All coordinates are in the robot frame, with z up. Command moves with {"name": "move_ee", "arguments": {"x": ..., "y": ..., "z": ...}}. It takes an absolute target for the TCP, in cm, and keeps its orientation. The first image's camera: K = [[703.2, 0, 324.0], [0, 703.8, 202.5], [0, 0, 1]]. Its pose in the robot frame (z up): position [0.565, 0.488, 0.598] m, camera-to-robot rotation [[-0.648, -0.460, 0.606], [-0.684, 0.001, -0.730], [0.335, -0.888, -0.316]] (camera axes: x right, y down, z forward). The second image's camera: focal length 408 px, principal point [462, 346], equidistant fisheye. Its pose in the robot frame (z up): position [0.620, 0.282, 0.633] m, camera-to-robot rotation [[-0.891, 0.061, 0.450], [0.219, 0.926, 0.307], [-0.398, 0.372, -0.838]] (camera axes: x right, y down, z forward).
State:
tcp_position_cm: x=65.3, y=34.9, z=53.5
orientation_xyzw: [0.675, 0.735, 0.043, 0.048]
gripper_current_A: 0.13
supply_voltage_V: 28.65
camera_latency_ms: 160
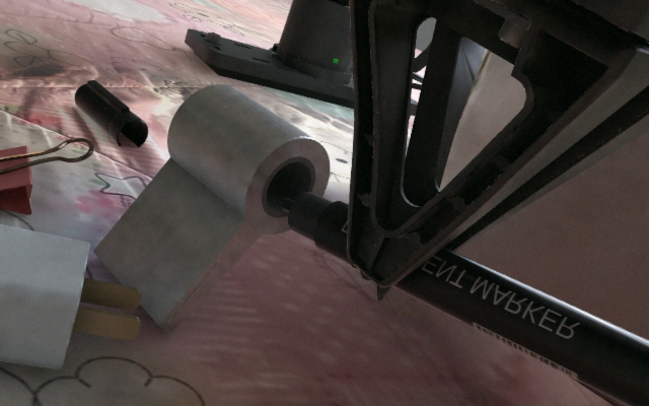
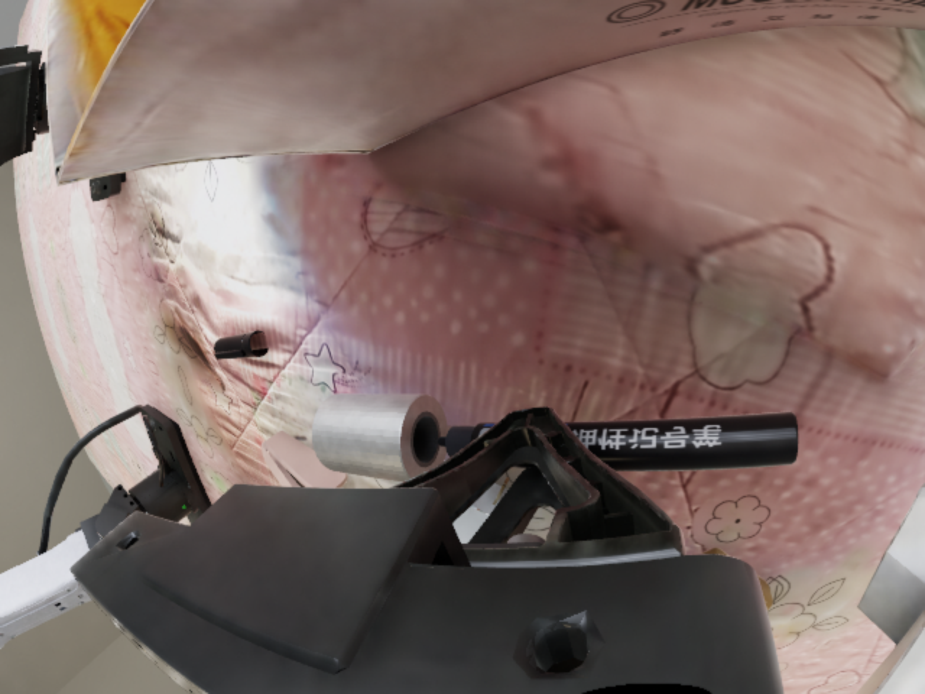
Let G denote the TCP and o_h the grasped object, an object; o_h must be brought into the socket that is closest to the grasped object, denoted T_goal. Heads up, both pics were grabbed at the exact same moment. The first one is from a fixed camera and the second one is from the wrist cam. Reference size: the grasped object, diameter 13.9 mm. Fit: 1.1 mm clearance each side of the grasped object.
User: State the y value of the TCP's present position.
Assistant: 34.9
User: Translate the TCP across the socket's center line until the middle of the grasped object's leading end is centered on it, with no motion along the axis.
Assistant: {"name": "move_ee", "arguments": {"x": 65.3, "y": 34.6, "z": 53.8}}
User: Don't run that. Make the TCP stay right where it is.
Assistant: {"name": "move_ee", "arguments": {"x": 65.3, "y": 34.9, "z": 53.5}}
